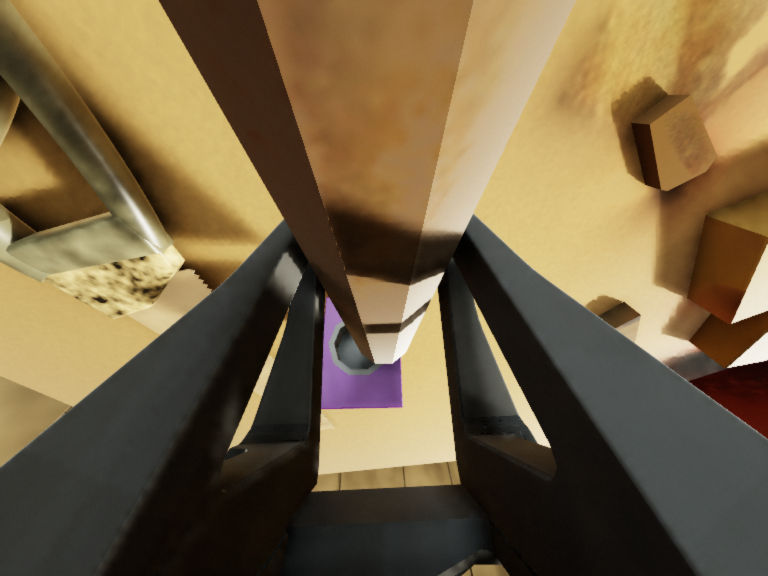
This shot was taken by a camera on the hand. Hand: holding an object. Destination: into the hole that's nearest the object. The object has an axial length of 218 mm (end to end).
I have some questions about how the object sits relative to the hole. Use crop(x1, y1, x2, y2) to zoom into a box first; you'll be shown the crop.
crop(290, 230, 480, 420)
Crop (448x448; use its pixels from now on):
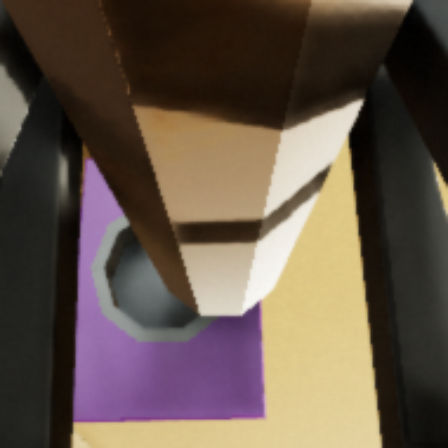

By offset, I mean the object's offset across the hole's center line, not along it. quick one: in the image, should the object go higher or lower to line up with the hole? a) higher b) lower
b

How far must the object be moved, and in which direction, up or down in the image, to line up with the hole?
1.2 mm down

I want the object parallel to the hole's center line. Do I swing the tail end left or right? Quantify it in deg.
right, 4.6°

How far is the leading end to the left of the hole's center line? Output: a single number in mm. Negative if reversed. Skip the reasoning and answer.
-16.2

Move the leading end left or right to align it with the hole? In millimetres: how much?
left, 16.2 mm

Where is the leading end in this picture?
[220, 254]

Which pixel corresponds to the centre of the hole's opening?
[165, 267]

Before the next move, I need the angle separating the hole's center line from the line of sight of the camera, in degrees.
11.0°

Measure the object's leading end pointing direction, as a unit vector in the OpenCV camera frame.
[0.00, 0.42, 0.91]

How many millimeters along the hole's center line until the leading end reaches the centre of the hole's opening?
Unclear when looking along the axis: probably 0 to 18 mm. A side view would help.

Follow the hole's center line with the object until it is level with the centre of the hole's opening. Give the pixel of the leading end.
[216, 264]

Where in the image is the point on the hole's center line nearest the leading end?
[164, 257]

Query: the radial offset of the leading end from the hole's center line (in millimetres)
16.2 mm
